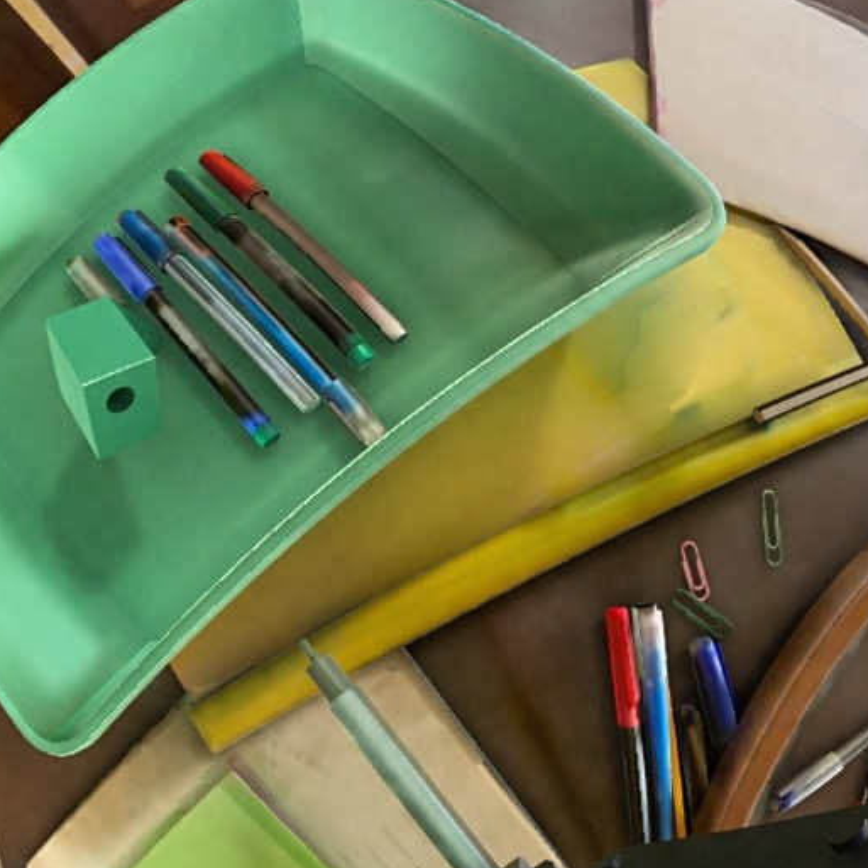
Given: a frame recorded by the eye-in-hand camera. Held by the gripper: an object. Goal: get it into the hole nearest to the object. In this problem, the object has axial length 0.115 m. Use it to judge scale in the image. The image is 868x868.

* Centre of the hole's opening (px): [120, 400]
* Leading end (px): [300, 640]

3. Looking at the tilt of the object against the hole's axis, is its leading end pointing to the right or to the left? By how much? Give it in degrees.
Left, 1°

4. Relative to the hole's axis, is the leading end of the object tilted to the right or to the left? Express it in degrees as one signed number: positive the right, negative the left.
-1

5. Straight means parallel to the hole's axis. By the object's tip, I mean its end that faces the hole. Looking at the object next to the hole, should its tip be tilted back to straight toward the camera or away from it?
Its tip should be tilted back away from the camera.

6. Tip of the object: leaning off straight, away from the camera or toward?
Toward

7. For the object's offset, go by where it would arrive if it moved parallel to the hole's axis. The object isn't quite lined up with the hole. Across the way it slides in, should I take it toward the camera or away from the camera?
toward

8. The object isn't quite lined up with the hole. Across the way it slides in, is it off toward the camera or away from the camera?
away
